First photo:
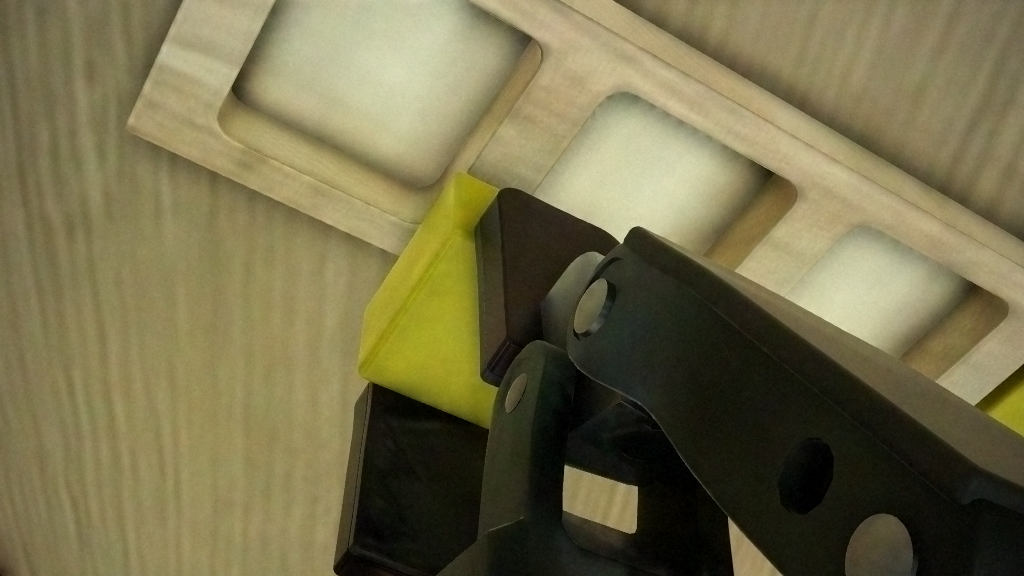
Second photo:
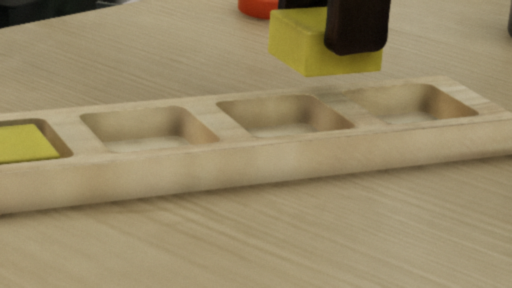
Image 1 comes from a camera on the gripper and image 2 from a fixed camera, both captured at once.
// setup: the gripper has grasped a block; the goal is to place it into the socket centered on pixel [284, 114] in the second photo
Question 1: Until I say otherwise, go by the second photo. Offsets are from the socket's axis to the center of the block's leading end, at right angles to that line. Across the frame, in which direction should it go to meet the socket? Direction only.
left

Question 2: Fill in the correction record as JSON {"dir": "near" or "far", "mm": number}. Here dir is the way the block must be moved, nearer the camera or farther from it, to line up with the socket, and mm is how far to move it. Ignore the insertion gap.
{"dir": "near", "mm": 22.6}

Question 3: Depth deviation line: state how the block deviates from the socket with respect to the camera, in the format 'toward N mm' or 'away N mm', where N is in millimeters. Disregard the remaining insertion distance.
away 22.6 mm
